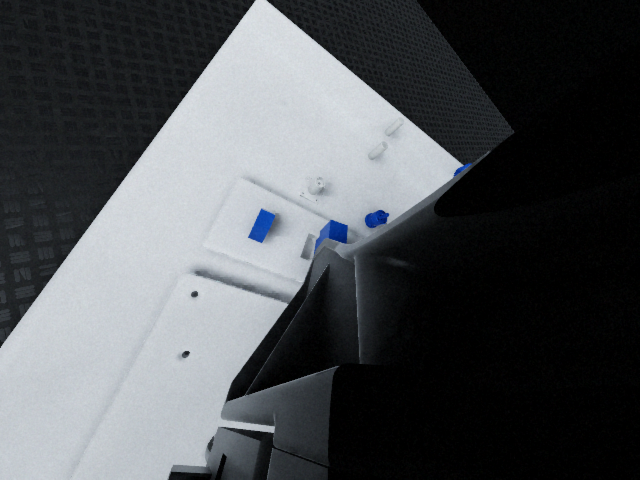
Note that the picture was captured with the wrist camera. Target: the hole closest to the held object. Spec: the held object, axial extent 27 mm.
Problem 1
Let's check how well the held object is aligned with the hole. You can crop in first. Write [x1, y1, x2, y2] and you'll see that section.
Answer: [280, 200, 380, 300]
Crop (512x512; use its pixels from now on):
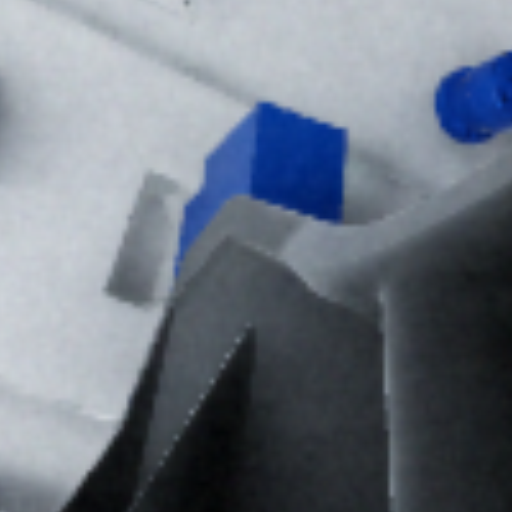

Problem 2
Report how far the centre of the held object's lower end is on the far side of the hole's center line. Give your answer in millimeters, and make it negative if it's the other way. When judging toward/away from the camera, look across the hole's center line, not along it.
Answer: 3.4

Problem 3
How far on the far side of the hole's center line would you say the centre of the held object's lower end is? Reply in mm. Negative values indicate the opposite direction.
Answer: 3.4

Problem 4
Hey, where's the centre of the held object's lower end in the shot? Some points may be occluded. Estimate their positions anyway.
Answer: x=204, y=268

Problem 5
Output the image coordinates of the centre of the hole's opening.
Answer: x=159, y=243

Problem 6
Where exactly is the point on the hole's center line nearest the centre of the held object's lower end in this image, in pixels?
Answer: x=172, y=239

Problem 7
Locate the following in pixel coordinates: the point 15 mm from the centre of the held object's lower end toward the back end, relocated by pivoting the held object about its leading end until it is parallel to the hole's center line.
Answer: x=254, y=257

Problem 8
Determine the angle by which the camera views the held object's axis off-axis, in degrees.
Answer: 30°

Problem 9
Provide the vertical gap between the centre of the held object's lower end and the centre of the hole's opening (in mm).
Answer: 4.9 mm

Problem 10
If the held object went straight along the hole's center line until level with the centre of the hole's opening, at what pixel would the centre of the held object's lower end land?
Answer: x=190, y=271

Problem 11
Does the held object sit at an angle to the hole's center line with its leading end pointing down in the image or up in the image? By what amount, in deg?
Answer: down, 13°

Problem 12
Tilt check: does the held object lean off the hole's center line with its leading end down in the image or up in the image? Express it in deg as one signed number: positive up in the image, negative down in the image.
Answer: -13
